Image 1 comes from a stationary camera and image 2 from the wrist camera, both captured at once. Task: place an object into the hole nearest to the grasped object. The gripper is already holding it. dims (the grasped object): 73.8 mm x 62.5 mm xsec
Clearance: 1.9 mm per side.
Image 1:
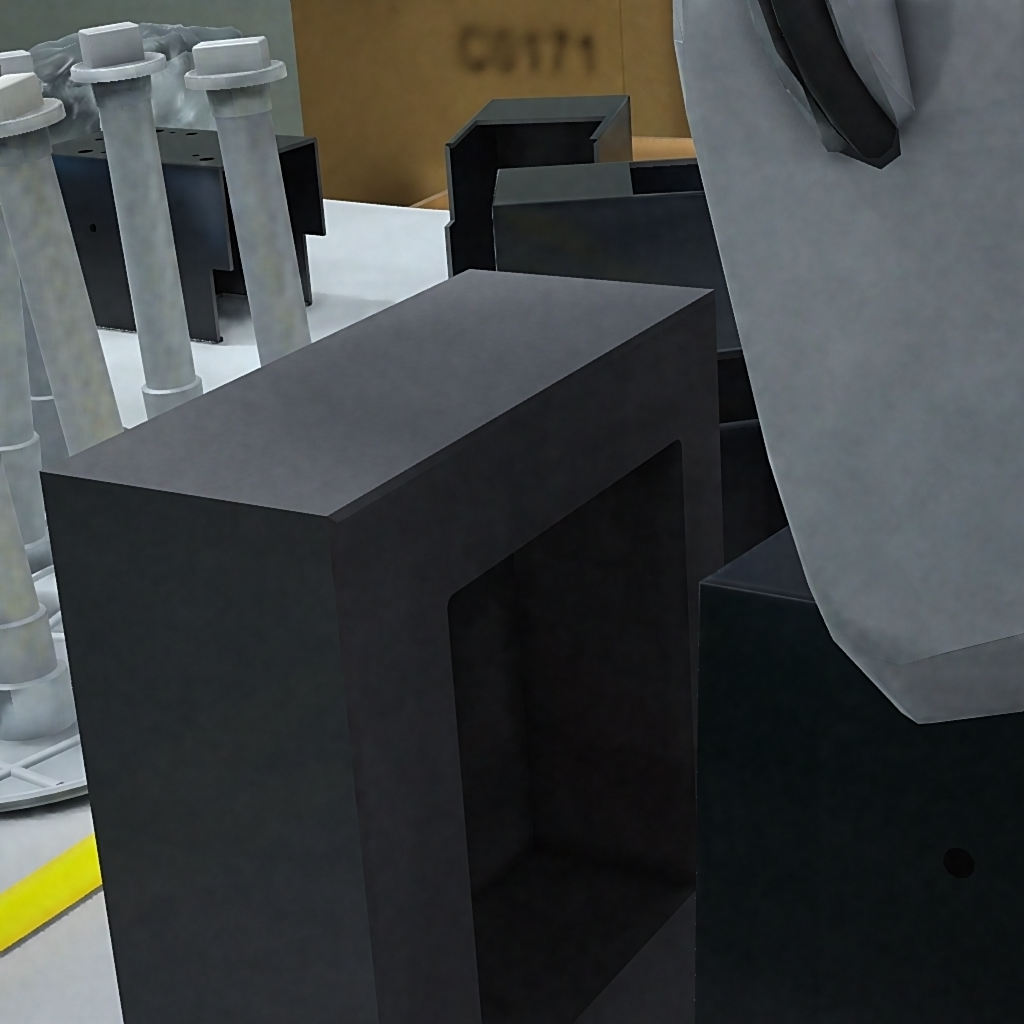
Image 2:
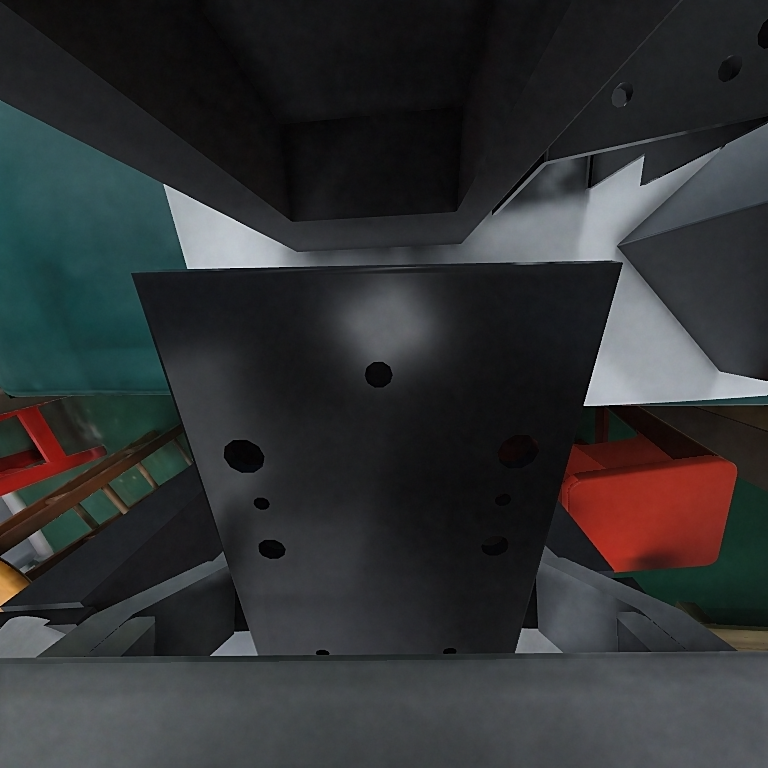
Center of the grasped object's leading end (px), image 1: [792, 766]
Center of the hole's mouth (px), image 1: [589, 761]
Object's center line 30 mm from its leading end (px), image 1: [1000, 810]
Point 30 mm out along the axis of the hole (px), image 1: [780, 801]
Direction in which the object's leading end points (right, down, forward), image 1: [-0.86, -0.14, 0.50]
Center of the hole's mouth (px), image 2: [350, 159]
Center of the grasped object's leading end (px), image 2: [379, 286]
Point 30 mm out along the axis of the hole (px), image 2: [358, 291]
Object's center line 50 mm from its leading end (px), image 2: [383, 445]
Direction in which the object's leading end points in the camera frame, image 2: [-0.02, -0.95, -0.32]
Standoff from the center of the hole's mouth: 29 mm
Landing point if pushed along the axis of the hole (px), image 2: [376, 152]
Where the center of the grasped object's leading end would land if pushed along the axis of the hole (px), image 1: [609, 729]

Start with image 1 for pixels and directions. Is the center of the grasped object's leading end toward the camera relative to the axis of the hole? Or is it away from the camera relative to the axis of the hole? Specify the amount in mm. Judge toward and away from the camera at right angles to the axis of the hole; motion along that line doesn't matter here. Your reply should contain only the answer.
Away, 4 mm

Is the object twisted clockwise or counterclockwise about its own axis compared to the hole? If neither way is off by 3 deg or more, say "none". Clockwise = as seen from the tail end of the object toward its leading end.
Clockwise

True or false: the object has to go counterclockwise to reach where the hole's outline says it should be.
True.

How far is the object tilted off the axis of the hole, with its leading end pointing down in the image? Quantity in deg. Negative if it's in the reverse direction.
-1

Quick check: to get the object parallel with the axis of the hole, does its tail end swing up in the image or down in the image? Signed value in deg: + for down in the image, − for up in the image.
-1

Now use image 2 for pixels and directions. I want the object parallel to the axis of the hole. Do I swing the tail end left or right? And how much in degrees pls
0 deg

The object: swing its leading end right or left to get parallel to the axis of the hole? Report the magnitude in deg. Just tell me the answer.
0 deg
